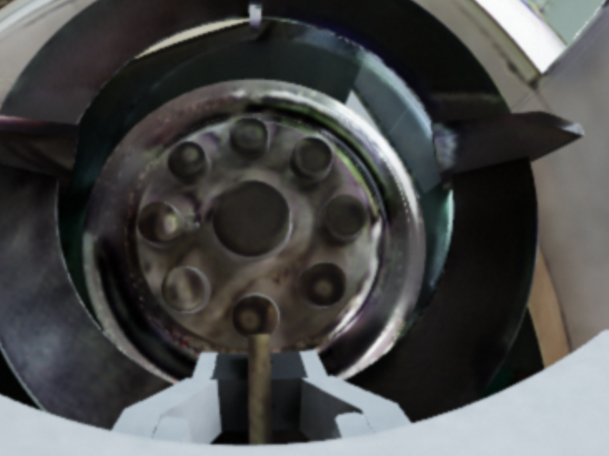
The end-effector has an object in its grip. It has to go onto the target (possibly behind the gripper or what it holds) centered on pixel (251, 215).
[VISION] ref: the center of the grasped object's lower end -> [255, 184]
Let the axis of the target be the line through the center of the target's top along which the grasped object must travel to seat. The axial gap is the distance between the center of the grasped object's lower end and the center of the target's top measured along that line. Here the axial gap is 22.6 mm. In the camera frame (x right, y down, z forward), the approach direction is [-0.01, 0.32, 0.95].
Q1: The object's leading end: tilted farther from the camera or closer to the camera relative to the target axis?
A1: Farther
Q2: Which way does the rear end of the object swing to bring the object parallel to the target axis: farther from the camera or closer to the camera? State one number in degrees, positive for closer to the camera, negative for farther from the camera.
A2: -2
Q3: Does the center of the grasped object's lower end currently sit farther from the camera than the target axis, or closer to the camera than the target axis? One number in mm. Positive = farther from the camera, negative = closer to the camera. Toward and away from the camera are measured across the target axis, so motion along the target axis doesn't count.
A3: 8.1
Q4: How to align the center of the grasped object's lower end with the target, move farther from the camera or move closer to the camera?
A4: Closer
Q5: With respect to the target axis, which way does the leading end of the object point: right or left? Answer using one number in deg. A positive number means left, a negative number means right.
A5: 1
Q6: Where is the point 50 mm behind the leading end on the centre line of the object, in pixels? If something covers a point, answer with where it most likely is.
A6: [256, 129]
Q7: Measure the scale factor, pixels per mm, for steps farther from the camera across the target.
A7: 1.8
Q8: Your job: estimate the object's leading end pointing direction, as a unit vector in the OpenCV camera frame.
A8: [-0.02, 0.28, 0.96]
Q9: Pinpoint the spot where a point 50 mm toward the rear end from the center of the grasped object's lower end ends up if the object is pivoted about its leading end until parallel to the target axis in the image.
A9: [254, 124]
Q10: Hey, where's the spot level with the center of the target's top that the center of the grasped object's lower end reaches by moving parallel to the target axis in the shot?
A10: [255, 200]
